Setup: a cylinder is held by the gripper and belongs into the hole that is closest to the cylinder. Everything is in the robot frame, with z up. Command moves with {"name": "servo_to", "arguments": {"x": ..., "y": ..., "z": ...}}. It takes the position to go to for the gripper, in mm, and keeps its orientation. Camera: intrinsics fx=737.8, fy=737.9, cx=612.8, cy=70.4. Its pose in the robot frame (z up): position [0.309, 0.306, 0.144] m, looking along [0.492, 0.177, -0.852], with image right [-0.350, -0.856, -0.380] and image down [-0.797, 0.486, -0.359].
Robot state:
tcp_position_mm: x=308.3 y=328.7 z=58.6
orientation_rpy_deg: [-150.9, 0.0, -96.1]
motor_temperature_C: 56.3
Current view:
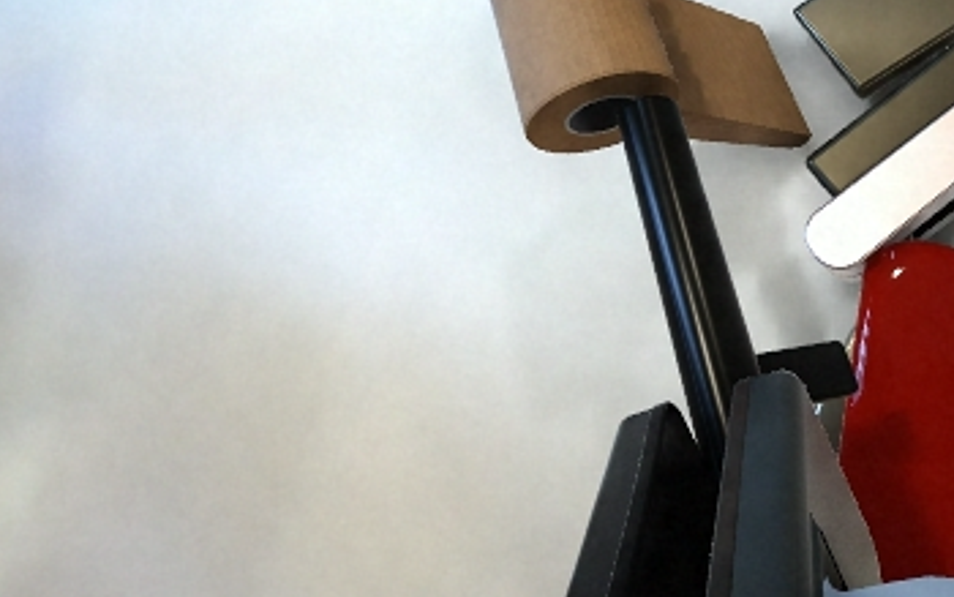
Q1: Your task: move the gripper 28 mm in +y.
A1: {"name": "servo_to", "arguments": {"x": 308.3, "y": 356.7, "z": 58.6}}

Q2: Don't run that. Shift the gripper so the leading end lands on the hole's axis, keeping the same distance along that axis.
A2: {"name": "servo_to", "arguments": {"x": 308.8, "y": 335.4, "z": 56.8}}
